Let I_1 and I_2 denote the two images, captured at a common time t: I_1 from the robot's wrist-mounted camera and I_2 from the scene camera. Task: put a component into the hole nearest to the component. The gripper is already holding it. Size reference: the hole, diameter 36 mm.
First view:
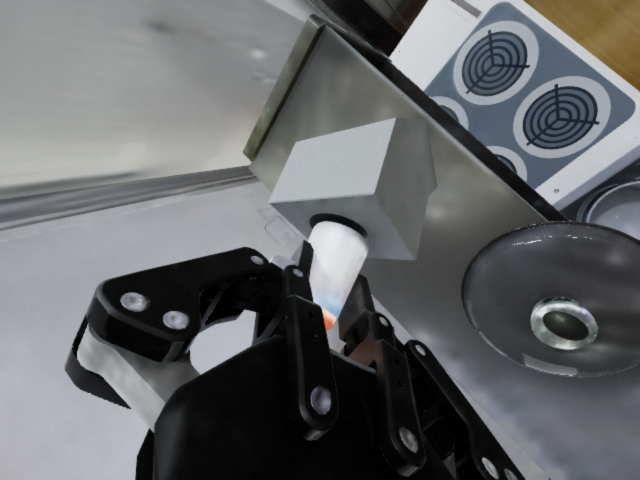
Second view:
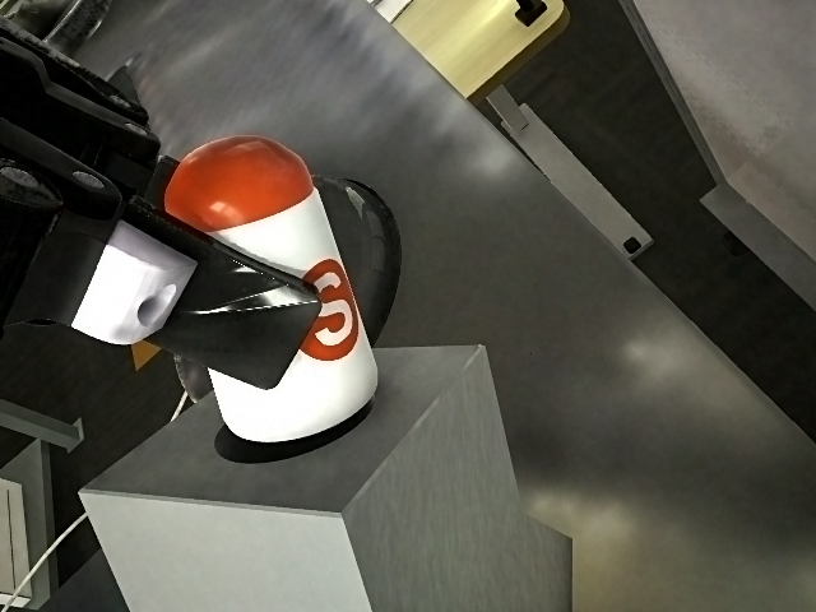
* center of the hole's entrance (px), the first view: (338, 230)
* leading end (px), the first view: (341, 238)
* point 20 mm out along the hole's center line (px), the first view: (328, 260)
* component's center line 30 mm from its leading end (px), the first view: (321, 282)
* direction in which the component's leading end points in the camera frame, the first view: [0.39, -0.83, 0.40]
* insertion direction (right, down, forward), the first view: [0.31, -0.87, 0.39]
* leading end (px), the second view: (302, 397)
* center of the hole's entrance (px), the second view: (295, 417)
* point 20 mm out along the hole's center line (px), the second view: (268, 334)
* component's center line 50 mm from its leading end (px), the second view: (235, 183)
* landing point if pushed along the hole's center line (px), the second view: (305, 406)
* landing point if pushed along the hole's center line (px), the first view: (342, 234)
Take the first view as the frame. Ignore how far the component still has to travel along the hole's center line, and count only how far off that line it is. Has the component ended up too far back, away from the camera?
Yes
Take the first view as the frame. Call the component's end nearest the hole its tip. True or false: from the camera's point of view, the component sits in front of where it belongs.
False
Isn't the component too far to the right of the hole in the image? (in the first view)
Yes
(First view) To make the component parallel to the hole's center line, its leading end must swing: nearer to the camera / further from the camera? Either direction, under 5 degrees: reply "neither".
neither
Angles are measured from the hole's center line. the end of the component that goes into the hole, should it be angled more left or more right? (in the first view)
left
